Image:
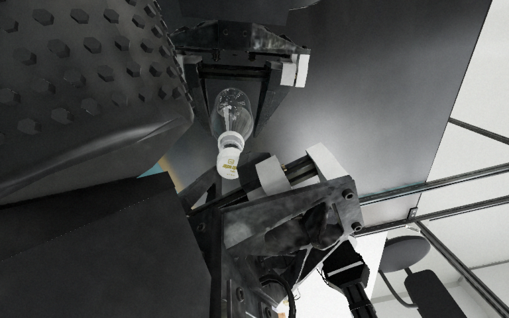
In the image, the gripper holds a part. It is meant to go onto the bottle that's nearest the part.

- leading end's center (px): [231, 159]
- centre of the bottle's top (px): [230, 152]
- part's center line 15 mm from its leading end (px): [231, 166]
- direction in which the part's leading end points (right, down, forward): [-0.12, -0.48, 0.87]
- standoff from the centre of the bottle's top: 3 mm
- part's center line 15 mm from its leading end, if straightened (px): [230, 167]
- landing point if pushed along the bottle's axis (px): [231, 157]
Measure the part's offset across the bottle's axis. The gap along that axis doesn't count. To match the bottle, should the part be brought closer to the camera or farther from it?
Closer
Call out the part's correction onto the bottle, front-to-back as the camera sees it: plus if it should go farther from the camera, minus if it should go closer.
-7 mm
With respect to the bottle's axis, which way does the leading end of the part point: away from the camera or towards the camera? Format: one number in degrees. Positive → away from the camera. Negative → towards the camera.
4.0
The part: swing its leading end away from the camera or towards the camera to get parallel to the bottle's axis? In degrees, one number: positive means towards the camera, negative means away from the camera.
4.0
